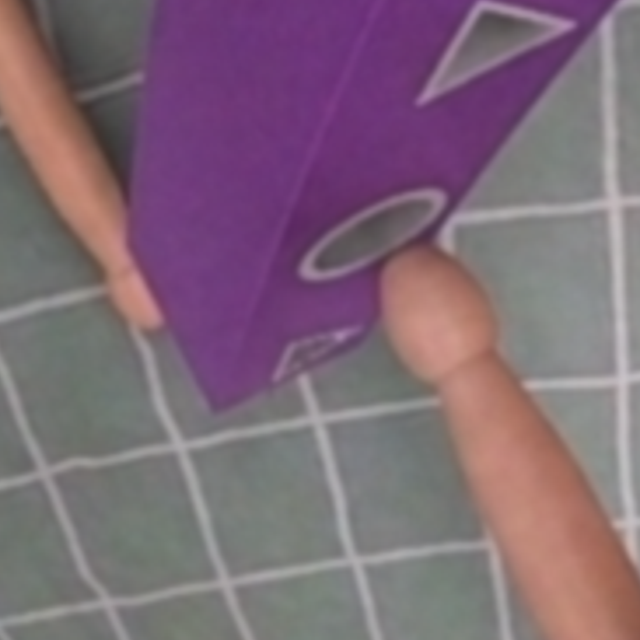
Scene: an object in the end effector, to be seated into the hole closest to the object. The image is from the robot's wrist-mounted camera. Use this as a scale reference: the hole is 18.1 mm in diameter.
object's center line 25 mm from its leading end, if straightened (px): (491, 408)
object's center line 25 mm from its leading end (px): (486, 407)
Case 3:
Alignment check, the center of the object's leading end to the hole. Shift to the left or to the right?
left
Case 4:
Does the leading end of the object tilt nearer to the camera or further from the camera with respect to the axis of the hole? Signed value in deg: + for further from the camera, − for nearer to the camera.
5
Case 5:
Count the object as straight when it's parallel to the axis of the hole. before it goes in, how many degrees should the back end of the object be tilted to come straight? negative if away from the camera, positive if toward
-5°
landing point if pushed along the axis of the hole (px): (389, 225)
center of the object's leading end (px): (404, 251)
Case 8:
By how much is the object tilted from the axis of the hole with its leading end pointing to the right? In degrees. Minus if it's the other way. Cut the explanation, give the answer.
1
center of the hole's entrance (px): (373, 235)
